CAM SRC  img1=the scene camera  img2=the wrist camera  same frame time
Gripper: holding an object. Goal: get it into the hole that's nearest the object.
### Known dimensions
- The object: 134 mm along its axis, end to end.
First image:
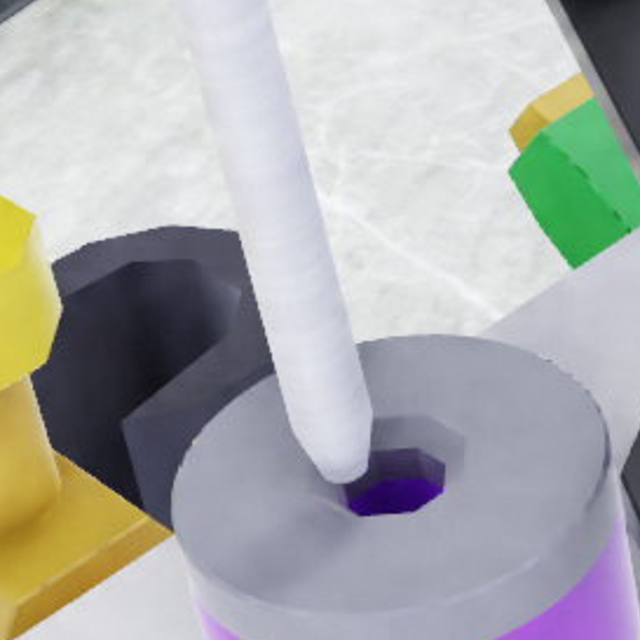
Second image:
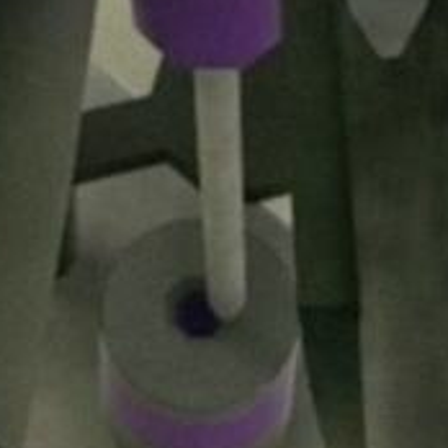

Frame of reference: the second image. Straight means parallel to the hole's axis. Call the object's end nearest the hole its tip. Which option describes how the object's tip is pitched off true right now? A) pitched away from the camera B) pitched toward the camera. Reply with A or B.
A
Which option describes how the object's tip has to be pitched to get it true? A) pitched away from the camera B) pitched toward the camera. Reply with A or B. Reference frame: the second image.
B
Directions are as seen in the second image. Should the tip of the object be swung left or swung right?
It should be swung left.
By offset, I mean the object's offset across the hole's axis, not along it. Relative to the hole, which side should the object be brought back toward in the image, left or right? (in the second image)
Left
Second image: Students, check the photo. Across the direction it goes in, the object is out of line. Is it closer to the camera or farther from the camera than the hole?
Closer
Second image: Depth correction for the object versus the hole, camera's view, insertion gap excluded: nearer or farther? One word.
farther
